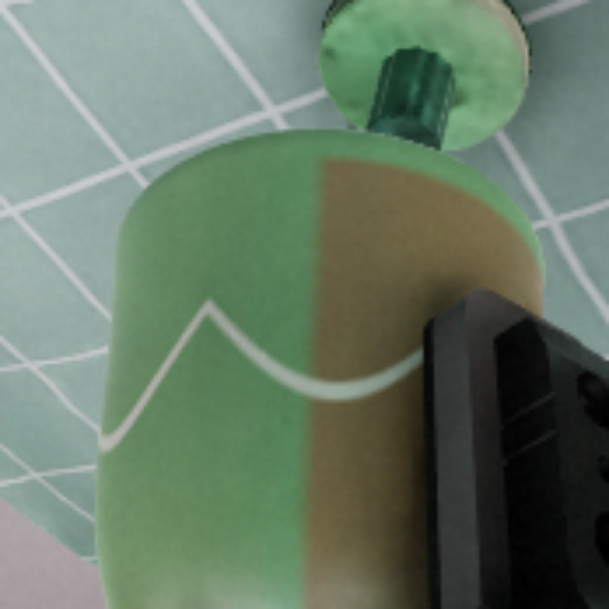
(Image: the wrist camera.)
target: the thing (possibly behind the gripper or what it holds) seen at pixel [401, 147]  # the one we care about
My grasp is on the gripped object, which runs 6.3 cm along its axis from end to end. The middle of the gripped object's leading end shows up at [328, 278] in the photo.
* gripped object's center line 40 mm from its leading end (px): [320, 536]
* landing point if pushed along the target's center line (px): [371, 124]
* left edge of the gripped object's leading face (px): [115, 251]
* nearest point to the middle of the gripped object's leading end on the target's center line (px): [363, 302]

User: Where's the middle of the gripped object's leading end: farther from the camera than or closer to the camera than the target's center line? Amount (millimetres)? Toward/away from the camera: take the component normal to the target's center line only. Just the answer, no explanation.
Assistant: closer, 3.2 mm
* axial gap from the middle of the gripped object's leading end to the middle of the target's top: 34.8 mm

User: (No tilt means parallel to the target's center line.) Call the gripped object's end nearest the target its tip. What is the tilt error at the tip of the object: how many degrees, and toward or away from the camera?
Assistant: 3° toward the camera

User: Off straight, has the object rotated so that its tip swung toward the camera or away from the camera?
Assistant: Toward the camera

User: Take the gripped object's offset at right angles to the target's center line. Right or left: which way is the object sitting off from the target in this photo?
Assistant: left
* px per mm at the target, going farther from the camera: 4.6

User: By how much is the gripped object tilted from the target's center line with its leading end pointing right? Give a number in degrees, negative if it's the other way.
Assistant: -10

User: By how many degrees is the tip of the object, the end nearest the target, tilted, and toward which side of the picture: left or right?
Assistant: 10° to the left
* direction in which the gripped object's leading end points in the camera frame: [-0.01, -0.68, 0.73]
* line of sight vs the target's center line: 41°
